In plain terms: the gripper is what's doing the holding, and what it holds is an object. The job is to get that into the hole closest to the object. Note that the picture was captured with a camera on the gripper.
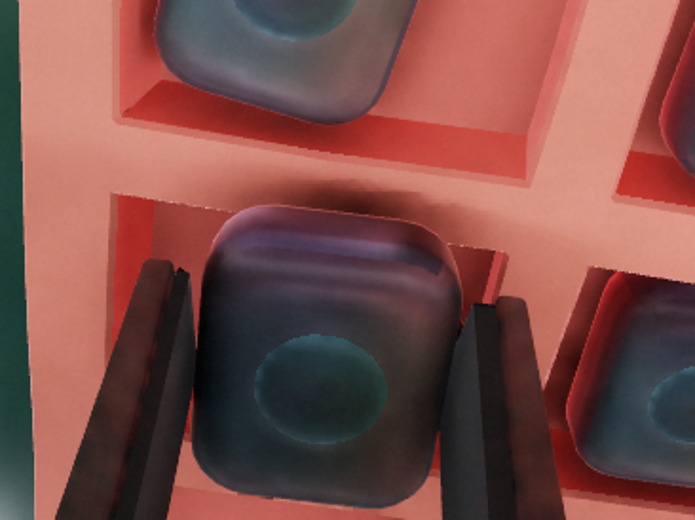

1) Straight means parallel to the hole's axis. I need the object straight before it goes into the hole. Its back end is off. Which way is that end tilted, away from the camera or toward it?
Toward the camera.
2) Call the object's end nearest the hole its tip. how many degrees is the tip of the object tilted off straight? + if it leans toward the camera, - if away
-5.8°
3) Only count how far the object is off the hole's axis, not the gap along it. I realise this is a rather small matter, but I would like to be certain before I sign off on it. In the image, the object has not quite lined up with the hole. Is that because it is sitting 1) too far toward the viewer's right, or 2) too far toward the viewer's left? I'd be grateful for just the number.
1
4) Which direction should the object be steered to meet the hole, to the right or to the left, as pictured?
It should be steered to the left.
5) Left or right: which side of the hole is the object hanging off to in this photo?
right
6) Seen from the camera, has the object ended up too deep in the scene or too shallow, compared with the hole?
Too shallow
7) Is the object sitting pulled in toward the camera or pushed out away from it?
Pulled in toward the camera, 13.0 mm.
